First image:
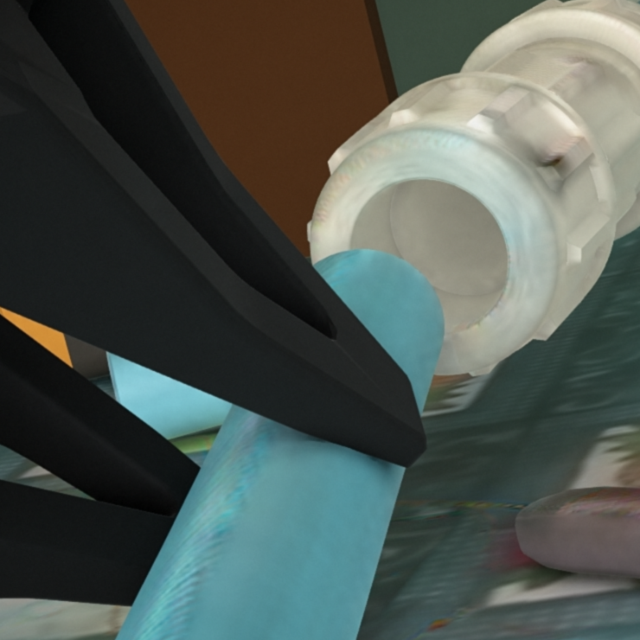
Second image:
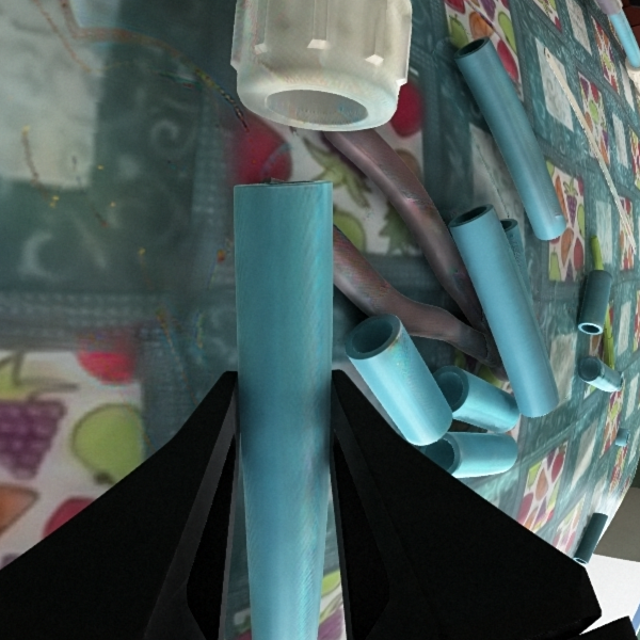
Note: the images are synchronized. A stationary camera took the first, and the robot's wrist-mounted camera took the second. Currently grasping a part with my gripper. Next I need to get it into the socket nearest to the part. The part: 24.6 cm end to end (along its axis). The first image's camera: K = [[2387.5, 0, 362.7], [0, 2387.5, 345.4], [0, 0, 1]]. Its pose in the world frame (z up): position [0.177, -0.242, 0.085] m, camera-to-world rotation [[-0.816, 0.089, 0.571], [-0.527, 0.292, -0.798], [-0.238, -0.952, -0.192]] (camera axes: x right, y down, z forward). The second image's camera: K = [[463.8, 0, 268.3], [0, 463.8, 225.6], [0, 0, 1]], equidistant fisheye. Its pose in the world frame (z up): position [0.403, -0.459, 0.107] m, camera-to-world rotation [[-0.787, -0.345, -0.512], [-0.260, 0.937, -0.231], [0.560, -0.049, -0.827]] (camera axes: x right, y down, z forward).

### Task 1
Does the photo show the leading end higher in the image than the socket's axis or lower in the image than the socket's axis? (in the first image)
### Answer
Lower

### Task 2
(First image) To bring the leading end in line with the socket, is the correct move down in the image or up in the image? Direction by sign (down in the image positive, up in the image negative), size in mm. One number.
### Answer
-4.4

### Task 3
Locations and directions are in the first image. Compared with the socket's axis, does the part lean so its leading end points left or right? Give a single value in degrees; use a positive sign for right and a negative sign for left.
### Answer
-12

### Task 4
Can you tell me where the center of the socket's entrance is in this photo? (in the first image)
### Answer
[427, 257]

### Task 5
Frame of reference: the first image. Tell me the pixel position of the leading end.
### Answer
[364, 323]

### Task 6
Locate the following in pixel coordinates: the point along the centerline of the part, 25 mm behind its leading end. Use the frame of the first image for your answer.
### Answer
[337, 391]

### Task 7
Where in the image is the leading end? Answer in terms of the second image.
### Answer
[282, 180]

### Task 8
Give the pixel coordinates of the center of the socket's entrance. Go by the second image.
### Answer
[316, 109]

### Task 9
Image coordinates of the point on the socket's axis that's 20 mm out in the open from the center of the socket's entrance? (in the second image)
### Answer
[306, 199]

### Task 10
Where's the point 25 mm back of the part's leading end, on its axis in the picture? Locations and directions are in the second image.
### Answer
[284, 296]

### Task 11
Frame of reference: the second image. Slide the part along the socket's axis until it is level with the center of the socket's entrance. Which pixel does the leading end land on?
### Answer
[291, 107]

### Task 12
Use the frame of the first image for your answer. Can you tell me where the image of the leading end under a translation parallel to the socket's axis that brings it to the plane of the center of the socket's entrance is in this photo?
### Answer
[405, 286]
